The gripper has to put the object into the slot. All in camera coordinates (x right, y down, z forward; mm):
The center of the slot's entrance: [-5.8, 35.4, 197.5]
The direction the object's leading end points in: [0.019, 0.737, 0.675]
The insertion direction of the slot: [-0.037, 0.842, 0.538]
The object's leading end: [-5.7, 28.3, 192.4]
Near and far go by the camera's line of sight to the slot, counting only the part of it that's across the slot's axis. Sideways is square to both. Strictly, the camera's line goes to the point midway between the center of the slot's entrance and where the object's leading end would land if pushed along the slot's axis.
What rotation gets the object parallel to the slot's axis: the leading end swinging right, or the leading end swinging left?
left

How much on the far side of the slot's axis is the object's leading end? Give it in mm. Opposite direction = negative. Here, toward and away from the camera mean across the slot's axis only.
0

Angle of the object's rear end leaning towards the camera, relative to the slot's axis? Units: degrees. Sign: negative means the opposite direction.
10

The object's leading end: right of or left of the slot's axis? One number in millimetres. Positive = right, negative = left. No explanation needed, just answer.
0
